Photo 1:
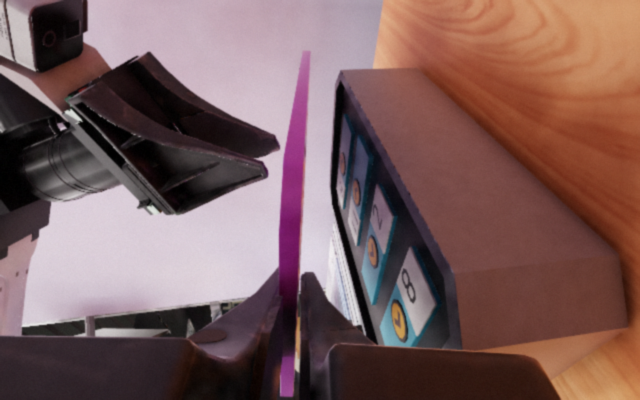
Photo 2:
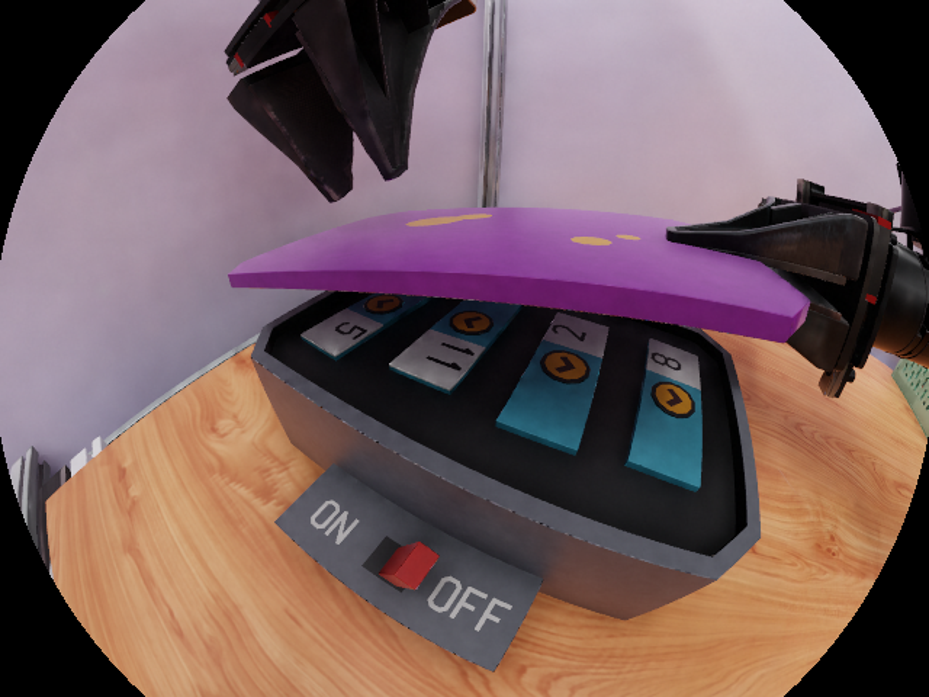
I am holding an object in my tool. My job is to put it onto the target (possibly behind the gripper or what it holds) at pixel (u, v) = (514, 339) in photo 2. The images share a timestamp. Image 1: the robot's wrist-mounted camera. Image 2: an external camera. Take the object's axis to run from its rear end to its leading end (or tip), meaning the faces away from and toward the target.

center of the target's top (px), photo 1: (359, 222)
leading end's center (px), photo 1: (303, 188)
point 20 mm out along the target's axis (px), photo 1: (328, 225)
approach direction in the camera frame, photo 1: [0.99, -0.08, 0.13]
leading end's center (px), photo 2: (490, 238)
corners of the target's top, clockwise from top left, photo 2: (233, 344), (411, 247), (726, 338), (761, 590)
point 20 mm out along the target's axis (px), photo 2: (520, 293)
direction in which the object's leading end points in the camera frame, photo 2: [0.07, 0.86, 0.50]
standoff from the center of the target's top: 33 mm
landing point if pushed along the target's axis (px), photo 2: (485, 309)
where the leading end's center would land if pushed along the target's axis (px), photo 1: (354, 184)
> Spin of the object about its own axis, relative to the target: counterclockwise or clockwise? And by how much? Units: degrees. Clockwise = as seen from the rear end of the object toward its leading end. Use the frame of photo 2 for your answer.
7 deg counterclockwise
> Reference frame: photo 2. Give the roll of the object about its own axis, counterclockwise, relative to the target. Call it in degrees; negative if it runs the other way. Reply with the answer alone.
7
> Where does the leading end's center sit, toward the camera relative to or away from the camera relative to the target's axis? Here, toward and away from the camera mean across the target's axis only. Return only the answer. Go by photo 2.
away
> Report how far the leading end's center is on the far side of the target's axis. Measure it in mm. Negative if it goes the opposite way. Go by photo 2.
21
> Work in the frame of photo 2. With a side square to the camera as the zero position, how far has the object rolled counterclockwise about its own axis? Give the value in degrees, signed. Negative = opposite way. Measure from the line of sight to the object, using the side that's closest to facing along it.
-19
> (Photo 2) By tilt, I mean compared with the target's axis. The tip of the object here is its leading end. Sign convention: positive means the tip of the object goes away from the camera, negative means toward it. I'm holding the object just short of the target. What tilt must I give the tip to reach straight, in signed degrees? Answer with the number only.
5
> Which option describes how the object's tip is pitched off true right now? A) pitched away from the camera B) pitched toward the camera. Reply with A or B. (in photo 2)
B
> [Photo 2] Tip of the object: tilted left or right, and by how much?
Right by 7°
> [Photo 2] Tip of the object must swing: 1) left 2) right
1
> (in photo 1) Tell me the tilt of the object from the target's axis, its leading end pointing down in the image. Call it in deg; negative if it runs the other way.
8
